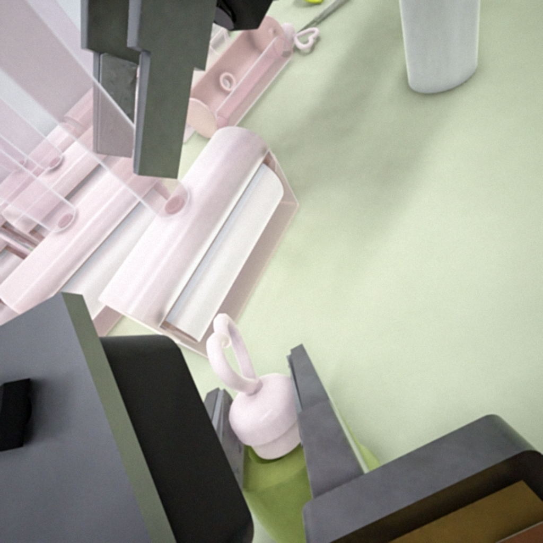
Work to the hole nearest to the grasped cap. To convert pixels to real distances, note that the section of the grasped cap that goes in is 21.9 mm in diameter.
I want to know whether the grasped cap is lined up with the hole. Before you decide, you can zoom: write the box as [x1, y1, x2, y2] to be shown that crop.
[100, 273, 370, 543]
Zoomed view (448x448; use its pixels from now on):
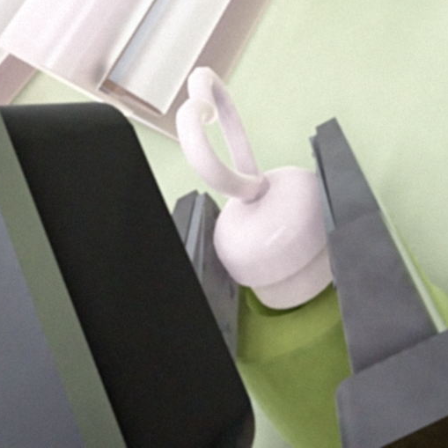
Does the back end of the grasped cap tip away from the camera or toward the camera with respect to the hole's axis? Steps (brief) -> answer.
Leading end at (300, 263)
30 mm back along its center line: (217, 132)
If it were straight, that would be at (214, 130)
The difference has a component of 2.5 px toward the camera
At about 1.81 px/mm, that's 2.5 / 1.81 = 1.4 mm
Its back end leans asin(1.4 / 30) = 3° that way, so its leading end points away from the camera
Answer: Toward
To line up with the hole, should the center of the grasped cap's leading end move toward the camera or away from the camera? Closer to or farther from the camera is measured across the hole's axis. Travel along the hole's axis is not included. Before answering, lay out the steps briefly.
Leading end at (300, 263), hole at (298, 264)
Gap along the axis ≈ 2.6 mm
Pushed straight in, it lands at (307, 274)
Its miss has a component of 14.3 px toward the camera
Scale that way ≈ 3.14 px/mm
Offset = 14.3 / 3.14 = 4.6 mm
Answer: Away
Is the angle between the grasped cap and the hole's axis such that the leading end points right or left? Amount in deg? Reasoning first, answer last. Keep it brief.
Leading end at (300, 263)
30 mm back along its center line: (217, 132)
If it were straight, that would be at (214, 130)
The difference has a component of 1.4 px right
At about 5.99 px/mm, that's 1.4 / 5.99 = 0.2 mm
Its back end leans asin(0.2 / 30) = 0° that way
Answer: 0°
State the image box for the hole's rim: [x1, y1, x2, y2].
[245, 219, 351, 316]
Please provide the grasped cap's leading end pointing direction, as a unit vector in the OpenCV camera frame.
[0.48, 0.85, 0.22]
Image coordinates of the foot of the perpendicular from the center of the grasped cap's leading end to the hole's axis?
(291, 253)
